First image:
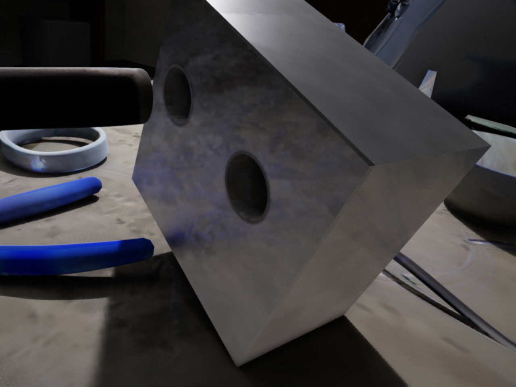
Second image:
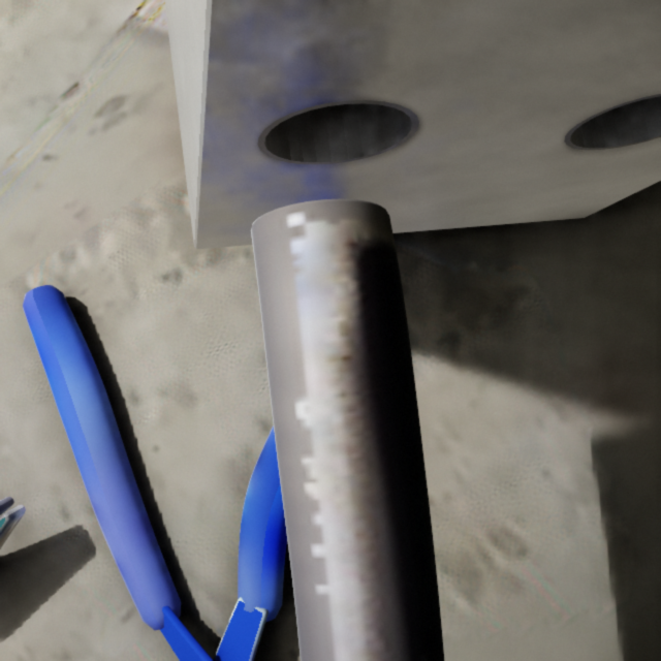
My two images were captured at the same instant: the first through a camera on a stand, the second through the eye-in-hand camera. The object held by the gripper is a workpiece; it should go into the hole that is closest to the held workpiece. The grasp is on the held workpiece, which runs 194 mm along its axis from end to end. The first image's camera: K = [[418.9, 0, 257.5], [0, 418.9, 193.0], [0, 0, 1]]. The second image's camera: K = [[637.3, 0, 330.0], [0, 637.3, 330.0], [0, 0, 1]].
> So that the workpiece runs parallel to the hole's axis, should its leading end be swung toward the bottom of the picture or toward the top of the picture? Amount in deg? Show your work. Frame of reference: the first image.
Leading end at [143, 96]
30 mm back along its center line: [45, 98]
If it were straight, that would be at [45, 96]
The difference has a component of 1.3 px toward the bottom of the picture
At about 3.57 px/mm, that's 1.3 / 3.57 = 0.4 mm
Its back end leans asin(0.4 / 30) = 1° that way, so its leading end points toward the top of the picture
Answer: down, 1°
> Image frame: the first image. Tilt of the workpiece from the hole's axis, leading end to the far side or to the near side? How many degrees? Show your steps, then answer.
If it were straight, the workpiece would be seen about 66° from end-on
It's seen about 67° from end-on
Its back end leans 67 - 66 = 1° to the far side, so its leading end points to the near side
Answer: near side, 1°
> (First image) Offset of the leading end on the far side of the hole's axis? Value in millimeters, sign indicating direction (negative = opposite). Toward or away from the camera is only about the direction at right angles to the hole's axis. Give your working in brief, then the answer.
The first image: leading end at [143, 96], hole at [176, 95]
The second image: leading end at [319, 217], hole at [338, 136]
Let g be the gap along the axis, d the offset away from the first image's camera, and s the offset downward in the first image
s ≈ 0.2 mm
In the first image it looks 10.8 mm out along the axis: 0.88 g + 0.47 d = 10.8
In the second image it looks -4.0 mm across the axis (right is positive): -0.96 d + 0.29 s = -4.0
Solving: g = 10.0 mm, d = 4.2 mm
Answer: +4.2
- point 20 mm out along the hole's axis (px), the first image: [118, 96]
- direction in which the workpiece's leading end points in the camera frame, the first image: [0.79, -0.15, 0.60]
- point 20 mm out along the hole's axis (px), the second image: [360, 285]
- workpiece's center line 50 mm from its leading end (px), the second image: [369, 604]
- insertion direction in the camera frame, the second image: [-0.14, -0.99, 0.10]
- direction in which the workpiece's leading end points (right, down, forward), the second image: [-0.13, -0.99, 0.08]
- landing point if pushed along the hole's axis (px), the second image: [309, 145]
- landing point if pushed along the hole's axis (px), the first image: [170, 96]
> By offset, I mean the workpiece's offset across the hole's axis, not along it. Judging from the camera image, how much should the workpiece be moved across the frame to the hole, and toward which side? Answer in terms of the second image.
4.0 mm toward the right
